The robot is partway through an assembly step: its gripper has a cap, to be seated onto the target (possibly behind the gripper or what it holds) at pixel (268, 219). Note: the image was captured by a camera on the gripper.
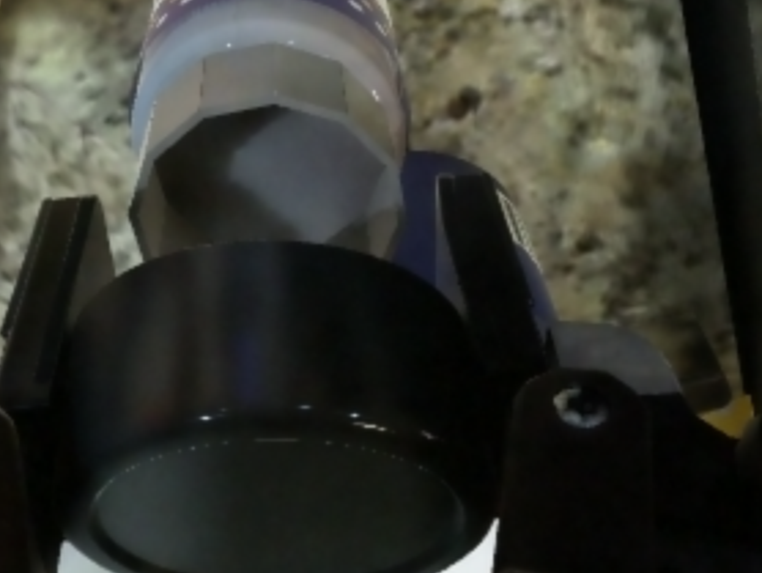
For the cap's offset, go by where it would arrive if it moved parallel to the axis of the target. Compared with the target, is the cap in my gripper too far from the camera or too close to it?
It's too close to the camera.

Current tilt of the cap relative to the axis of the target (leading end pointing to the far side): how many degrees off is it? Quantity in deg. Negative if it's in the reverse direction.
-16.7

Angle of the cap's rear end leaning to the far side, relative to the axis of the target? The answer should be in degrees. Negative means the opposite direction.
16.7

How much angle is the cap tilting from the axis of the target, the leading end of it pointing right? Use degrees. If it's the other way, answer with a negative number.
-1.1
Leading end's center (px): x=269, y=351
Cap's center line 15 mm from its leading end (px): x=273, y=474
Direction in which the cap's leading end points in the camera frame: [-0.05, -0.73, 0.68]
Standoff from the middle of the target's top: 30.7 mm
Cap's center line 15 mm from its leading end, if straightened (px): x=270, y=449
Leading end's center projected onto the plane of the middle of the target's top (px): x=268, y=205
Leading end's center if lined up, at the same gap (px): x=269, y=367
